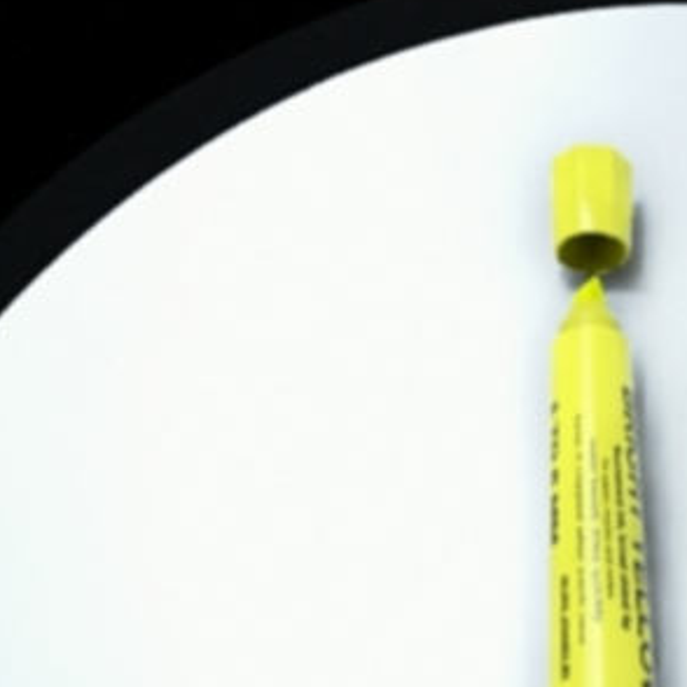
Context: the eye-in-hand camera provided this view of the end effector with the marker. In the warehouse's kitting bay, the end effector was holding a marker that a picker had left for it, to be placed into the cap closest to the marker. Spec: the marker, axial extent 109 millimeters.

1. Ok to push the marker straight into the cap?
Yes. It's lined up and straight, so push it straight in.
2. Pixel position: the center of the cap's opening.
[591, 253]
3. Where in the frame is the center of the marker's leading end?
[589, 280]
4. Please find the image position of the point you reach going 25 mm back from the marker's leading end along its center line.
[593, 385]
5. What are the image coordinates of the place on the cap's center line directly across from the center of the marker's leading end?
[592, 279]
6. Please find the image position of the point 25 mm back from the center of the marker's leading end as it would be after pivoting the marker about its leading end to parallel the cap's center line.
[591, 386]
